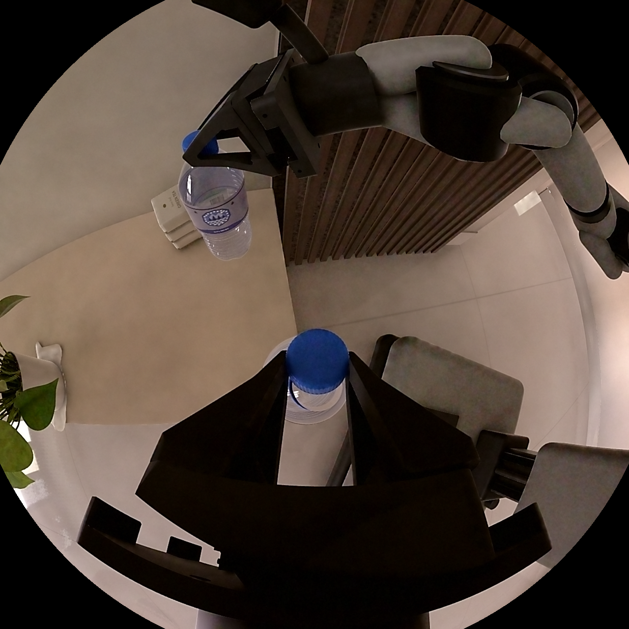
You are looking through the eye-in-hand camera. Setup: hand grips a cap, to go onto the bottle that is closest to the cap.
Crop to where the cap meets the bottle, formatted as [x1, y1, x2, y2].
[240, 290, 410, 460]
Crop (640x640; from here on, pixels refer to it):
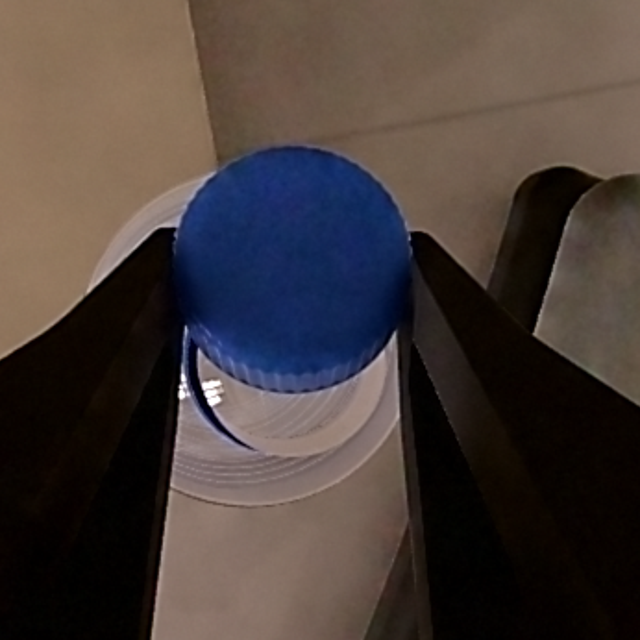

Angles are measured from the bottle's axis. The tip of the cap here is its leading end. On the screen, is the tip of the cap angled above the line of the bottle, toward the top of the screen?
No

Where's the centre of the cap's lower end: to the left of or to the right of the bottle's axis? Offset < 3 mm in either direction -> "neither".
neither

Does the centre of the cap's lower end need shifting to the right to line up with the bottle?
yes

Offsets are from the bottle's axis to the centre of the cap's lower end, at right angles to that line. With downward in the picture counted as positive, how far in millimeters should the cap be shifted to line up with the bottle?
+12 mm

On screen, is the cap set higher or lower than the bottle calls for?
higher

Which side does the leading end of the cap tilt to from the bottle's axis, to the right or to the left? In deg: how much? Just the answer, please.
right, 8 deg

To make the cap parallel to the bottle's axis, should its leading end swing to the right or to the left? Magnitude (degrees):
left, 8 deg

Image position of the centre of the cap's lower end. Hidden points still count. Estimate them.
[291, 282]

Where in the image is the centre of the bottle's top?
[295, 366]

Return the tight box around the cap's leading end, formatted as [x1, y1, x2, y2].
[178, 177, 404, 394]

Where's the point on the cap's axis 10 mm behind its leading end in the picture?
[292, 260]

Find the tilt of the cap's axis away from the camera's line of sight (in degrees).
15 deg

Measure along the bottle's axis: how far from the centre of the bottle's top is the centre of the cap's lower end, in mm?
Hard to tell when looking along the axis: probably 0 to 14 mm. A look from the side would help.

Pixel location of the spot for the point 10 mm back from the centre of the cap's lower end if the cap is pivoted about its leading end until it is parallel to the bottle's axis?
[305, 282]

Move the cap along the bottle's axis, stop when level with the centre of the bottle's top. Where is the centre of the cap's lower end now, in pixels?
[283, 281]
